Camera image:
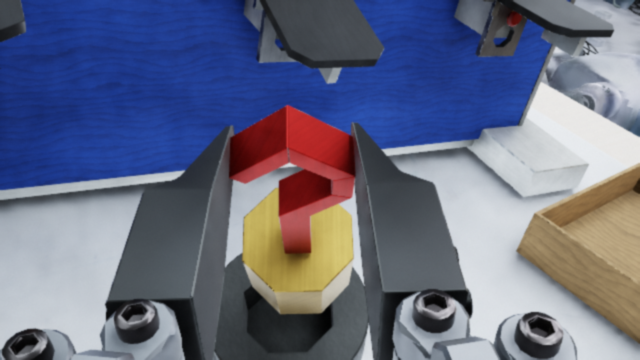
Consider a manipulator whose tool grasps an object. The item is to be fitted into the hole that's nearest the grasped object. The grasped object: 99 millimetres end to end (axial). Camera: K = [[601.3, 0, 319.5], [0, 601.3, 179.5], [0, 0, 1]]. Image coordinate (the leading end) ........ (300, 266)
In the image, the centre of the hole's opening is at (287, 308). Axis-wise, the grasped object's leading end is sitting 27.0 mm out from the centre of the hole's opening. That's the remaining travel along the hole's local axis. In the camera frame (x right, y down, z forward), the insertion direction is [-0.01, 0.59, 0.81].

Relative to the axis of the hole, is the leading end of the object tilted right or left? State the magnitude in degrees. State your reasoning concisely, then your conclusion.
Leading end at (300, 266)
50 mm back along its center line: (295, 214)
If it were straight, that would be at (297, 182)
The difference has a component of 3.5 px left
At about 3.63 px/mm, that's 3.5 / 3.63 = 1.0 mm
Its back end leans asin(1.0 / 50) = 1° that way, so its leading end points right
Answer: 1° right
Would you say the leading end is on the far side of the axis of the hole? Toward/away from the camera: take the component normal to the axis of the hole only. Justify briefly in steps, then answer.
Leading end at (300, 266), hole at (287, 308)
Gap along the axis ≈ 27.0 mm
Pushed straight in, it lands at (301, 299)
Its miss has a component of 8.1 px away from the camera
Scale that way ≈ 2.44 px/mm
Offset = 8.1 / 2.44 = 3.3 mm
Answer: Yes
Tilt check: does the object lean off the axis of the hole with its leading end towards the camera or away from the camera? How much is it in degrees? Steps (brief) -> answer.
If it were straight, the object would be seen about 28° from end-on
It's seen about 16° from end-on
Its back end leans 28 - 16 = 12° towards the camera, so its leading end points away from the camera
Answer: 12° away
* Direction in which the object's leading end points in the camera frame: [0.00, 0.41, 0.91]
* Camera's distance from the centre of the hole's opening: 23.4 cm
